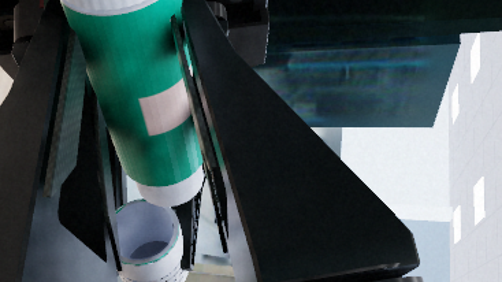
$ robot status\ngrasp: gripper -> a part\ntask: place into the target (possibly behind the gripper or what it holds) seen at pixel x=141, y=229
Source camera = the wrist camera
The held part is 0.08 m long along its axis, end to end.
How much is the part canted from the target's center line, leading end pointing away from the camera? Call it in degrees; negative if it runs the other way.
-2.1

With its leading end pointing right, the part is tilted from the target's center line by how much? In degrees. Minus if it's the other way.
0.6

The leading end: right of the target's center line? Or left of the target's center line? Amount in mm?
13.0 mm right

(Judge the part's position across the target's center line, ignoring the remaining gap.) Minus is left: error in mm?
13.0 mm

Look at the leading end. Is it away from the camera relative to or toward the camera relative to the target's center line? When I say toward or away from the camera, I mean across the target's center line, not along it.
Away

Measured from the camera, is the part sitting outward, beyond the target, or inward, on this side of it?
Outward
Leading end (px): (170, 178)
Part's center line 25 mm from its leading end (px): (155, 120)
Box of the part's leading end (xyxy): [137, 152, 203, 207]
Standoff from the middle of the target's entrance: 19.8 mm
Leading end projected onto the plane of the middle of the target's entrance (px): (178, 213)
